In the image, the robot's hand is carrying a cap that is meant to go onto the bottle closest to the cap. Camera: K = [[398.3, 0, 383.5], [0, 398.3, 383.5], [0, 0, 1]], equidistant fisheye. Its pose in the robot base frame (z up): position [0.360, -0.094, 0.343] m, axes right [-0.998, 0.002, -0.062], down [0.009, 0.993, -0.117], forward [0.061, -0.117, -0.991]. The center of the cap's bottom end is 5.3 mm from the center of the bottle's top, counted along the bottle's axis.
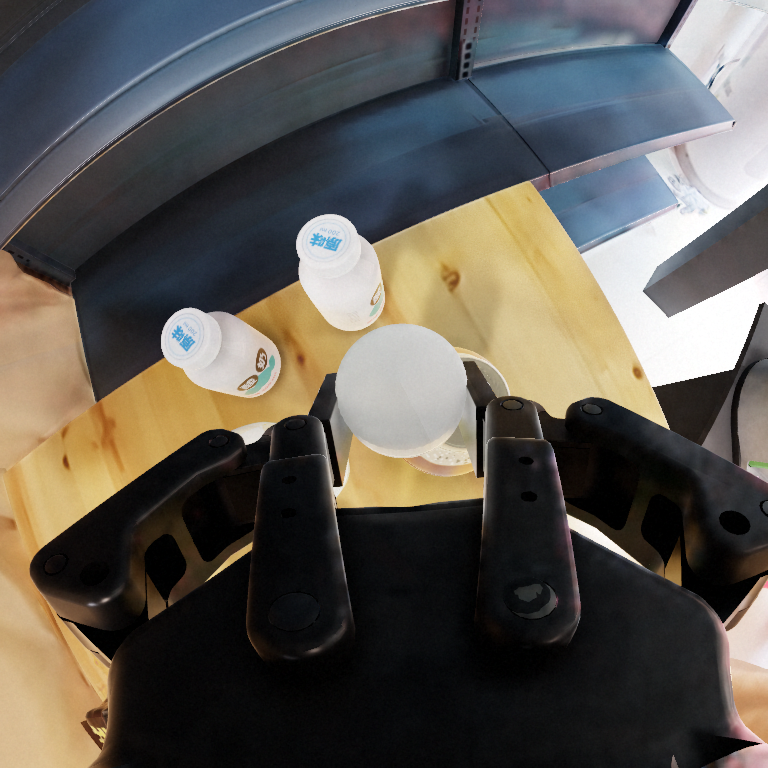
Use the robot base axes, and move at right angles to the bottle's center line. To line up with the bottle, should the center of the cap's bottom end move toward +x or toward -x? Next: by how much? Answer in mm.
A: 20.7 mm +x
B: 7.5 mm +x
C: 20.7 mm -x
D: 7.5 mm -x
C
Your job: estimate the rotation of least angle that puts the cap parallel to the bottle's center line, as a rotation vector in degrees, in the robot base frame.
[-11, -2, 0]
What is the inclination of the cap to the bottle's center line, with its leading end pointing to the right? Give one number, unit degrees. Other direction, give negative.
2.5
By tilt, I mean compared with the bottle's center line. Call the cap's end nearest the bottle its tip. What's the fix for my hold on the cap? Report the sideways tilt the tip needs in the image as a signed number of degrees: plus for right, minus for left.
-2.5°
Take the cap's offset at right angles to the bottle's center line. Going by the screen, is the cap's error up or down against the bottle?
The error is up on the screen.
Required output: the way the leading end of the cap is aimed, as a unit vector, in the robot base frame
[-0.04, 0.20, -0.98]
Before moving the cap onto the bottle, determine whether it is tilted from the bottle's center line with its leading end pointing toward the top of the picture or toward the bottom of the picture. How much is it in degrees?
down, 11.4°
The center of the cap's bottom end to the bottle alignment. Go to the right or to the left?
right
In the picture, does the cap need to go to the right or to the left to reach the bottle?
It needs to go to the right.
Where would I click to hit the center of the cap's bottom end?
x=403, y=397
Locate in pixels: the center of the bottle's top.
x=465, y=402
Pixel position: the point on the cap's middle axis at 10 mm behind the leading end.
x=401, y=388
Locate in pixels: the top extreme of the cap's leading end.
x=403, y=342
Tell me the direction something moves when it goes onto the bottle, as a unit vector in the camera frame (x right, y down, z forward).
[0.06, 0.12, 0.99]
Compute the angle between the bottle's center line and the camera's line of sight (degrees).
9.0°
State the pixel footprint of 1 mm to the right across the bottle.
2.9
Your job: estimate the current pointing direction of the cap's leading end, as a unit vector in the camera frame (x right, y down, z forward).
[0.10, 0.31, 0.94]
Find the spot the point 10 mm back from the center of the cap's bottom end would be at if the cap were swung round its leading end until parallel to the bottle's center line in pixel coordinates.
x=403, y=395
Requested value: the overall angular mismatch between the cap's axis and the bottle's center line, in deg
11.7°
